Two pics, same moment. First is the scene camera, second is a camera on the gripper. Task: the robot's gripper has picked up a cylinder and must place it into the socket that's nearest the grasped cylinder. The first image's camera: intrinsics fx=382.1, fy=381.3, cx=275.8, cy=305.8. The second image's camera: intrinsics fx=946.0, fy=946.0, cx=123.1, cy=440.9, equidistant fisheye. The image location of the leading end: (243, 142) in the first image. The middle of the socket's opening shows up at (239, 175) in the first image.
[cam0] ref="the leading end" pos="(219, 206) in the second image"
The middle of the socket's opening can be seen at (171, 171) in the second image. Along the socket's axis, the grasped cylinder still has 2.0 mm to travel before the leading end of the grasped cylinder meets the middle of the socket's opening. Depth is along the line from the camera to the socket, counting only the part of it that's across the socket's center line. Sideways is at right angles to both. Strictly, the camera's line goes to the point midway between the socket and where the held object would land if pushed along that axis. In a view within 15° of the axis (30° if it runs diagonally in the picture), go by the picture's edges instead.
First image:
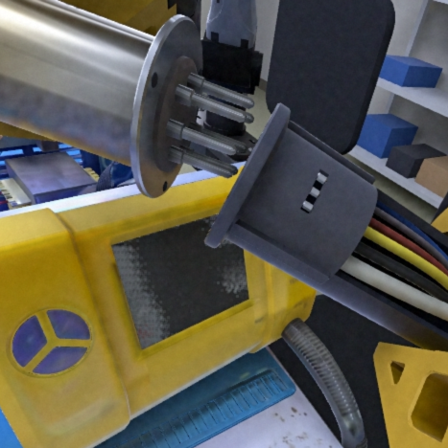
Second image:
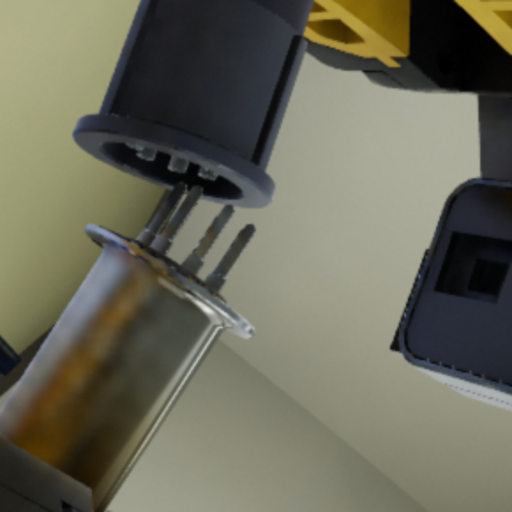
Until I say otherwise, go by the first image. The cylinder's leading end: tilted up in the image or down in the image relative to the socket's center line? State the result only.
Up
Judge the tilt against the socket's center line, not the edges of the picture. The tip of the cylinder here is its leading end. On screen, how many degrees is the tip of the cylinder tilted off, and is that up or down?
12°, up
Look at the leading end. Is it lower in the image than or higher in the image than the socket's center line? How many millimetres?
5.5 mm higher
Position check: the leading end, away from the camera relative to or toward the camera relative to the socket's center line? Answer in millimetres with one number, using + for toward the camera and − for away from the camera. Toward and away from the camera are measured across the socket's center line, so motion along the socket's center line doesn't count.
6.8
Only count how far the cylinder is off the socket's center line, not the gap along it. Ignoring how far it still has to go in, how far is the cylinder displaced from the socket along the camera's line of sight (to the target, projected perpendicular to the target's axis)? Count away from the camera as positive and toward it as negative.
-6.8 mm
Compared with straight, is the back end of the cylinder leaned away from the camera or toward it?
Away from the camera
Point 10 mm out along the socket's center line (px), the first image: (193, 147)
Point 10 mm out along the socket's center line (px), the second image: (148, 235)
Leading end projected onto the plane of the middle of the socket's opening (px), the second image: (223, 193)
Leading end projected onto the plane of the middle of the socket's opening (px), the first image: (253, 148)
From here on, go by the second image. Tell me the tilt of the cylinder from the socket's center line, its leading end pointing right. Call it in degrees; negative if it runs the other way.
14
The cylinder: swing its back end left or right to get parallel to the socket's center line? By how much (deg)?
14° right
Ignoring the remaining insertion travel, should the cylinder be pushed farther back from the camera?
No.
